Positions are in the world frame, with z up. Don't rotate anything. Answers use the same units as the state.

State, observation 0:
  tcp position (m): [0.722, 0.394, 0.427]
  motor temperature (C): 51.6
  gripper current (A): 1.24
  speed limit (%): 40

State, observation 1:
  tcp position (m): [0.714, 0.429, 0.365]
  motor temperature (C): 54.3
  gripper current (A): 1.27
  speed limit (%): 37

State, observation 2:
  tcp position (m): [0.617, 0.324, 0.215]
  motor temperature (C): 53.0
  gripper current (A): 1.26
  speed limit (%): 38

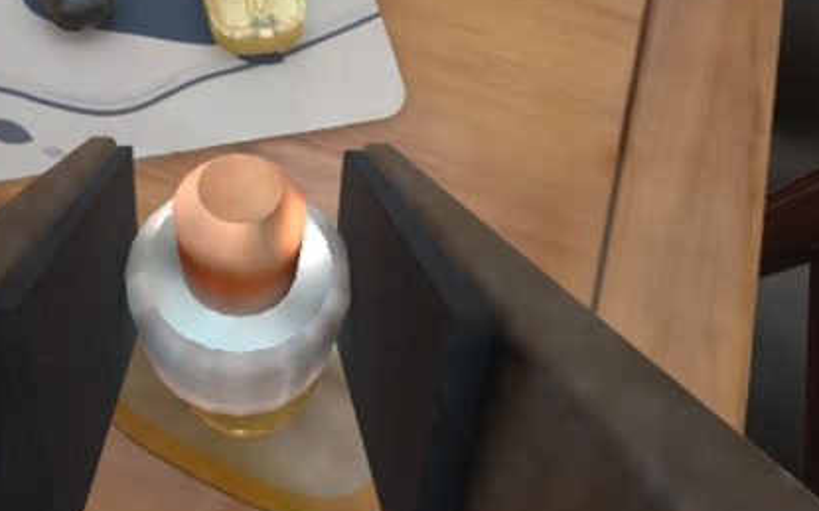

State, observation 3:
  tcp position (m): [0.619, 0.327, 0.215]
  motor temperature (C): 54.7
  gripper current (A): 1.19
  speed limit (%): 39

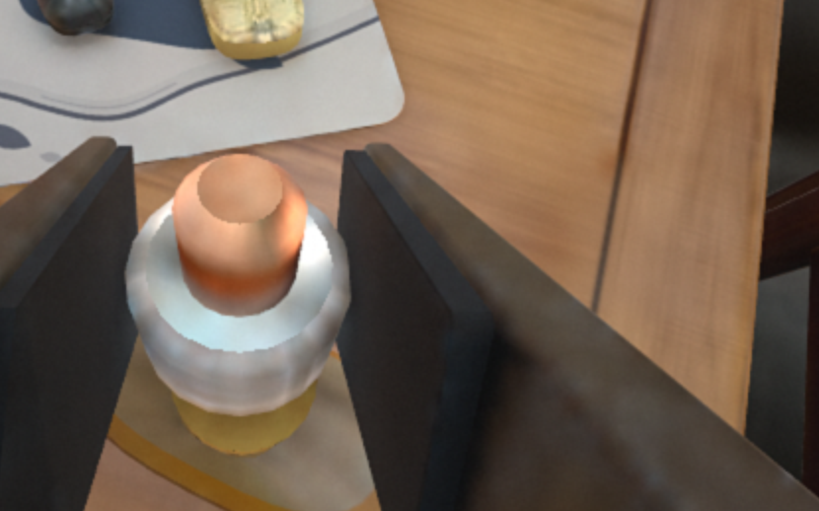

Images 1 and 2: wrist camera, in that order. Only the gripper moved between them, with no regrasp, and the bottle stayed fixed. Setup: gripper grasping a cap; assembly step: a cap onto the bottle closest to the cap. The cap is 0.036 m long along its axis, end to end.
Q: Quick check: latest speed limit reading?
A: 39%
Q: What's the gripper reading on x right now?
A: 0.619 m
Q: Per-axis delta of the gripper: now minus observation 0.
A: [-0.103, -0.067, -0.212]
